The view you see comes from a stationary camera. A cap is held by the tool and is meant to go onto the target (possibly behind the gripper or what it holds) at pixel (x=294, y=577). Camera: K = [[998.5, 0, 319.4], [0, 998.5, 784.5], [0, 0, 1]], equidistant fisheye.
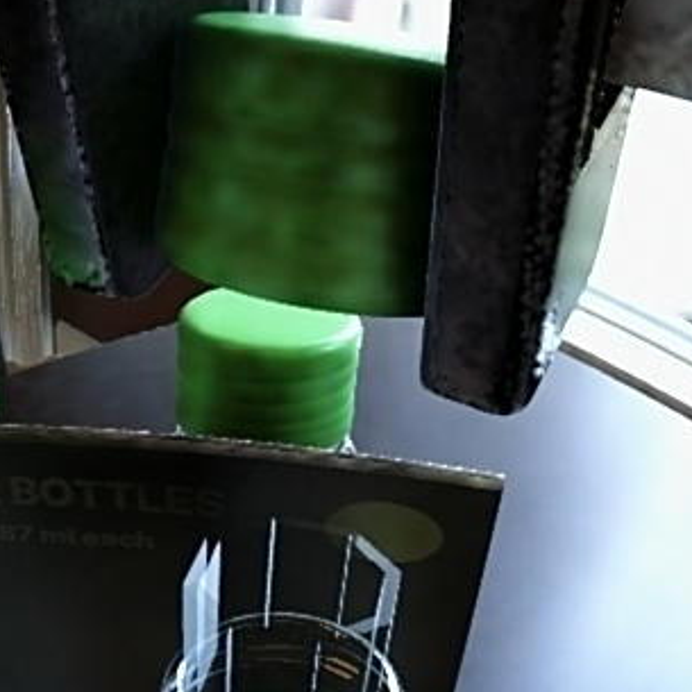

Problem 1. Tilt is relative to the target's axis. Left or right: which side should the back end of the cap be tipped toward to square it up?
Left
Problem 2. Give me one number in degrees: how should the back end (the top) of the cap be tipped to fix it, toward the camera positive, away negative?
+2°
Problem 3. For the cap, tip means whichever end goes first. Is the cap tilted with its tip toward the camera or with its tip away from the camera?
It's tilted 2° with its tip toward the camera.
